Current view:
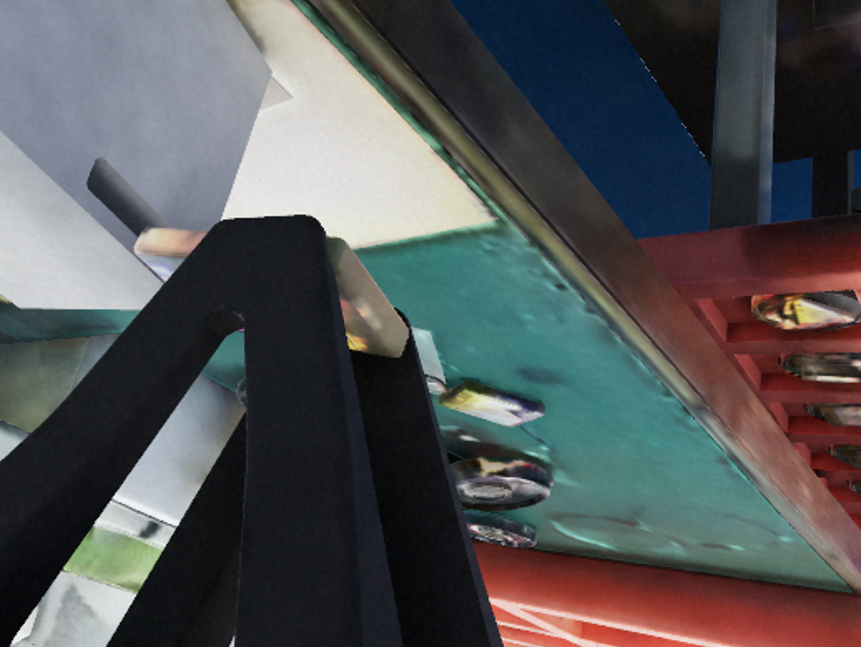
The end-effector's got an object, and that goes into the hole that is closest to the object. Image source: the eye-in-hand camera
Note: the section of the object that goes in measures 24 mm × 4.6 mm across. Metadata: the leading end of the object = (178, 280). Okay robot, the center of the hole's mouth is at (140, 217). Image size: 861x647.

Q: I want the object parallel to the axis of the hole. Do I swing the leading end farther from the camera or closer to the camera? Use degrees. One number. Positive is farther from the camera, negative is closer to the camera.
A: -3
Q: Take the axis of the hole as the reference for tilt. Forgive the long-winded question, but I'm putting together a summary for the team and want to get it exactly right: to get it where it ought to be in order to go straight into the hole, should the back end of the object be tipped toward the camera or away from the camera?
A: Away
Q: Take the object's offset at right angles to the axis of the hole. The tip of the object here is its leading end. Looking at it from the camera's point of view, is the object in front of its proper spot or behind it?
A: behind
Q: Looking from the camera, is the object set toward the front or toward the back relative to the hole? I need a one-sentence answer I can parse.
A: It is set toward the back.
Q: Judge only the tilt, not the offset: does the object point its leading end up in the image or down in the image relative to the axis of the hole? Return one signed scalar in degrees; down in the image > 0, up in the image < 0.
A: -5
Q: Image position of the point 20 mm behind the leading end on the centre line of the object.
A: (287, 292)
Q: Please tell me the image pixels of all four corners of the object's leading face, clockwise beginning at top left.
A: (141, 224), (222, 305), (211, 329), (128, 250)
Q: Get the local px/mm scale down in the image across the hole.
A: 6.4
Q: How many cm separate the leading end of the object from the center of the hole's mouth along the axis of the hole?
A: 0.62 cm
